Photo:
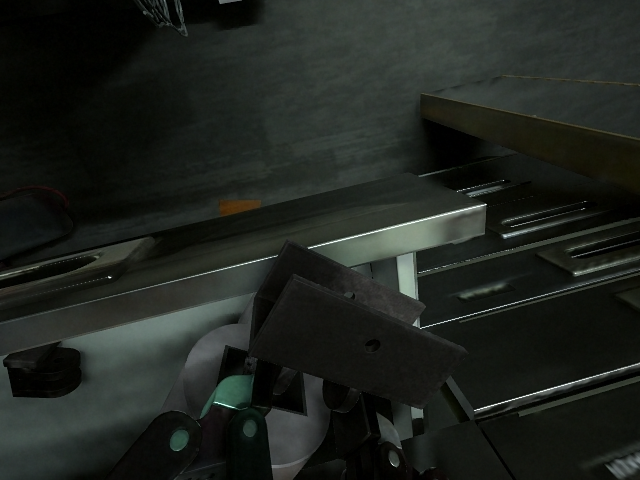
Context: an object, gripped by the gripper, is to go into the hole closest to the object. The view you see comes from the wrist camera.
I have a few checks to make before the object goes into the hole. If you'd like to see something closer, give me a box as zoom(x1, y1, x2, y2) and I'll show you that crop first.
zoom(130, 170, 440, 480)
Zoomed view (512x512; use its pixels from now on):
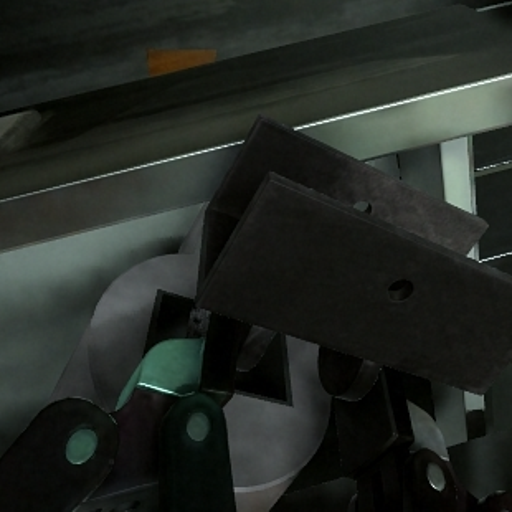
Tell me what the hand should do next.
Swing the object's back end 3 degrees to the near side, pivoting on its leading end. Move the object 16.2 mm left and 12.8 mm to the far side. Then slide it straight in.
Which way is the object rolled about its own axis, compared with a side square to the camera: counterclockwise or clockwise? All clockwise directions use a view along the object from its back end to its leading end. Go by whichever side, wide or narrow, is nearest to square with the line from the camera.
counterclockwise
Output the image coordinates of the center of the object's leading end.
x=278, y=365
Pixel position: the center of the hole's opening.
x=222, y=345
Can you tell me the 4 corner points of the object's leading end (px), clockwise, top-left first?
x=216, y=329, x=331, y=363, x=340, y=401, x=215, y=366
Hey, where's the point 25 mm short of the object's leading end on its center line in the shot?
x=325, y=294
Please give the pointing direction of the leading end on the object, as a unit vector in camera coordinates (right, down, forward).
[-0.49, 0.84, 0.22]
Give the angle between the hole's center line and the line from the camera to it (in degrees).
46
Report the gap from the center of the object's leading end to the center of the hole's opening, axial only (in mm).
19.1
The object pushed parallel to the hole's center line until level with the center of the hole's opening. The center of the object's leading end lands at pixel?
x=246, y=411
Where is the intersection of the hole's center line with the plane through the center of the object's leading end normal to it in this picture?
x=250, y=301
